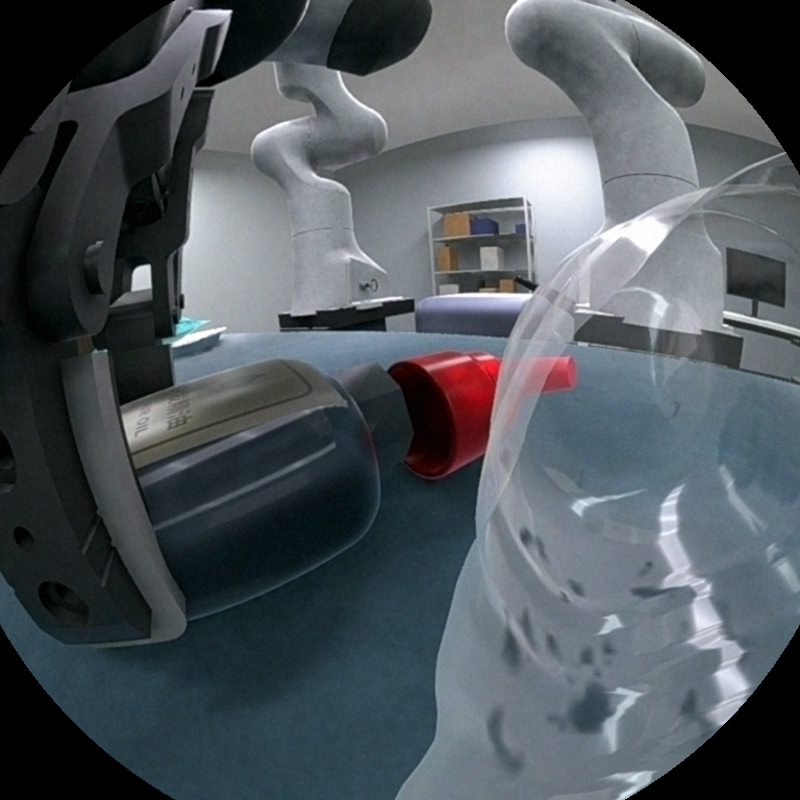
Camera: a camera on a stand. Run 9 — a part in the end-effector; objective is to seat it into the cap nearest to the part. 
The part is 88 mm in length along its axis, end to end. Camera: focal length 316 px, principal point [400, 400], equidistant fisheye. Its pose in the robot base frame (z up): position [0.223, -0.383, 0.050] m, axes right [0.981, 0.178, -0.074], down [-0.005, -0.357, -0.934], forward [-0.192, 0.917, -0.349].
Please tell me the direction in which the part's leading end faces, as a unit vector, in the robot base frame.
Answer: [0.68, 0.73, 0.04]
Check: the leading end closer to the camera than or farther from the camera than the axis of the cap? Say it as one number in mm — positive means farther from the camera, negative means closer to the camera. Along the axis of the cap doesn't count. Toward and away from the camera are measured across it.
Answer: 1
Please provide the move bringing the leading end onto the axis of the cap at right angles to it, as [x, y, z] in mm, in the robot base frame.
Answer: [2.0, -2.0, -4.3]
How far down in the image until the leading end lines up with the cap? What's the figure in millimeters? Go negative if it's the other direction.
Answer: 5
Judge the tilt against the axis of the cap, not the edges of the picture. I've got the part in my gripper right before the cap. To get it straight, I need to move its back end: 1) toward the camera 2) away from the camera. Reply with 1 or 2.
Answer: 1
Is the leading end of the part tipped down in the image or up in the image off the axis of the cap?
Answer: Up
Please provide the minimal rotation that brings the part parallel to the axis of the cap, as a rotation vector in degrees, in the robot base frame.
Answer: [-2, 2, 0]
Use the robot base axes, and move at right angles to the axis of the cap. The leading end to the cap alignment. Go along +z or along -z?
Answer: -z
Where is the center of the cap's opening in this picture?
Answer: [412, 422]
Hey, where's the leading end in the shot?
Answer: [379, 411]
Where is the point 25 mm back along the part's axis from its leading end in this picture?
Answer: [282, 448]
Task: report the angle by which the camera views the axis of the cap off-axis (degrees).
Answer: 56
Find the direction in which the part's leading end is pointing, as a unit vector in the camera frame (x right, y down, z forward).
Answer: [0.80, -0.30, 0.52]
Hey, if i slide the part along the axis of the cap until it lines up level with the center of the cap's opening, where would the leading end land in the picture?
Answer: [405, 403]
